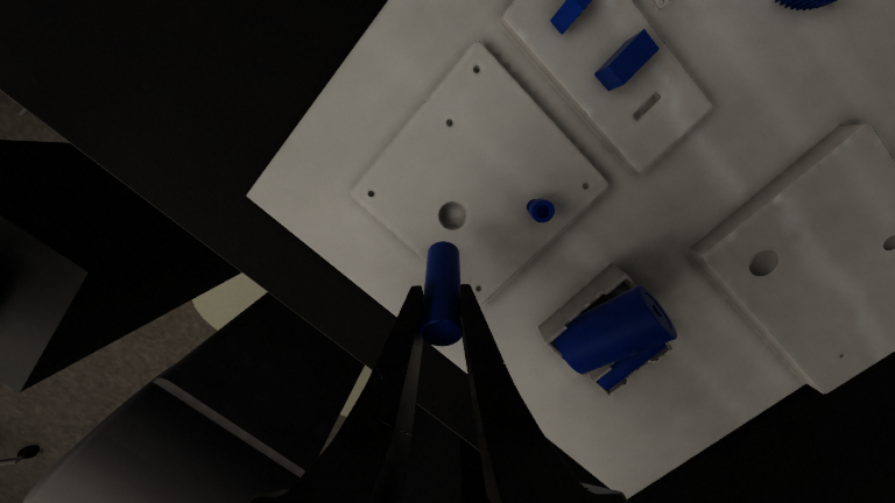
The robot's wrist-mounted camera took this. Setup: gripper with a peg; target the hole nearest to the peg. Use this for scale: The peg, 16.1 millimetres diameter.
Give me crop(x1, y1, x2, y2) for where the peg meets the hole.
crop(350, 190, 540, 380)
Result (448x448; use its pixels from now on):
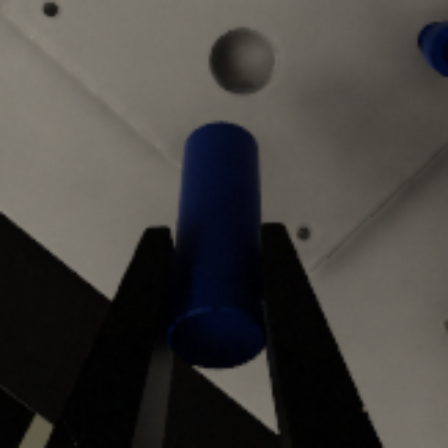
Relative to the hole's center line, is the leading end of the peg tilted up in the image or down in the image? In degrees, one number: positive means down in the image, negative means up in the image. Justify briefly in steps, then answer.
Leading end at [221, 150]
30 mm back along its center line: [218, 254]
If it were straight, that would be at [216, 201]
The difference has a component of 57.1 px down in the image
At about 5.21 px/mm, that's 57.1 / 5.21 = 11.0 mm
Its tail end leans asin(11.0 / 30) = 22° that way, so its leading end points up in the image
Final answer: -22
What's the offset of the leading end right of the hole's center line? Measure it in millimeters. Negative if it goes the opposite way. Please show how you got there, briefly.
Leading end at [221, 150], hole at [243, 62]
Gap along the axis ≈ 38.2 mm
Pushed straight in, it lands at [224, 108]
Its miss has a component of 18.4 px left
Scale that way ≈ 3.82 px/mm
Offset = 18.4 / 3.82 = 4.8 mm
Final answer: -4.8
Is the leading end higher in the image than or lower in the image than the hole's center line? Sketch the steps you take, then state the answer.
Leading end at [221, 150], hole at [243, 62]
Gap along the axis ≈ 38.2 mm
Pushed straight in, it lands at [224, 108]
Its miss has a component of 46.4 px down in the image
Scale that way ≈ 3.75 px/mm
Offset = 46.4 / 3.75 = 12.4 mm
Final answer: Lower
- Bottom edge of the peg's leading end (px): [221, 179]
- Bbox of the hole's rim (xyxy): [210, 28, 276, 94]
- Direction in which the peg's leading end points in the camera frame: [0.00, -0.62, 0.79]
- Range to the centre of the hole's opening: 18.9 cm
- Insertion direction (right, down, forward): [0.01, -0.29, 0.96]
